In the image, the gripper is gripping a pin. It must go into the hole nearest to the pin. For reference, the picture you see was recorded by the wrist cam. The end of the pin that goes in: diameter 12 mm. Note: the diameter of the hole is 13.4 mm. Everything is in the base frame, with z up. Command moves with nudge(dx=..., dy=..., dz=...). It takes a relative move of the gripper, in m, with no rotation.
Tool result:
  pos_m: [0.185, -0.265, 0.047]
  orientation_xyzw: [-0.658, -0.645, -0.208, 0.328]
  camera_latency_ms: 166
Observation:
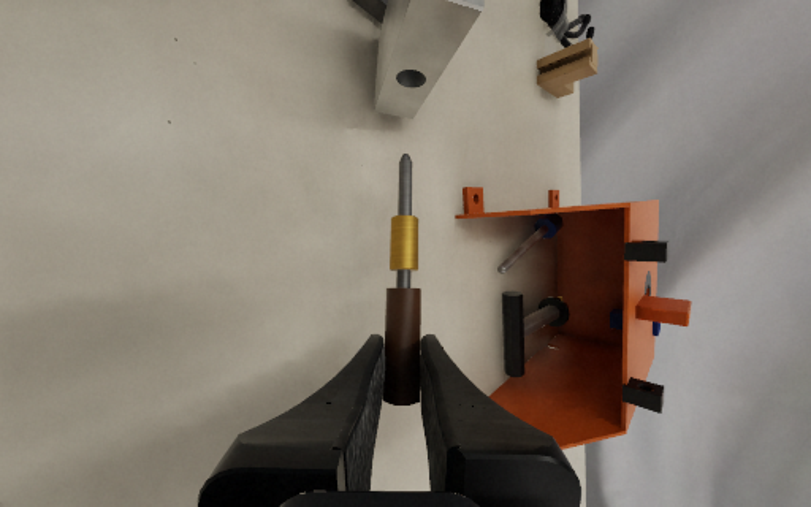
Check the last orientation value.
[-0.658, -0.645, -0.208, 0.328]
